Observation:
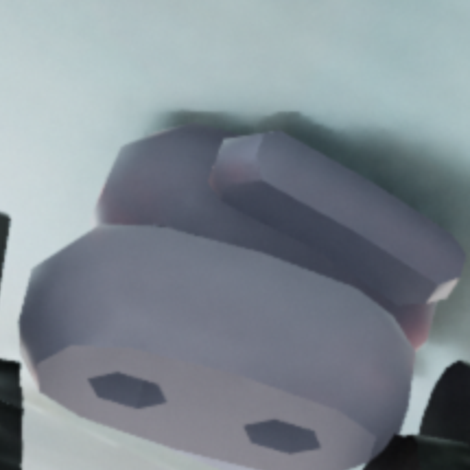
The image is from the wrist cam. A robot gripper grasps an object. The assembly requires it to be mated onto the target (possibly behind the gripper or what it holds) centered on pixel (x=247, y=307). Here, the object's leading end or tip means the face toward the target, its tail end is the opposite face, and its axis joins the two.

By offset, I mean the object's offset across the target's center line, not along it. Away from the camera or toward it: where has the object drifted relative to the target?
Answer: Toward it
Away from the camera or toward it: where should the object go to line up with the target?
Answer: Away from it
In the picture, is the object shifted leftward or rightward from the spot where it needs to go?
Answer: It's shifted leftward.
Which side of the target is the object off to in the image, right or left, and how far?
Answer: Left, 1.3 mm
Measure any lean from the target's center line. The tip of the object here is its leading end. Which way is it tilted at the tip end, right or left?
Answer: left
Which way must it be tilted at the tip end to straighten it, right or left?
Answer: right
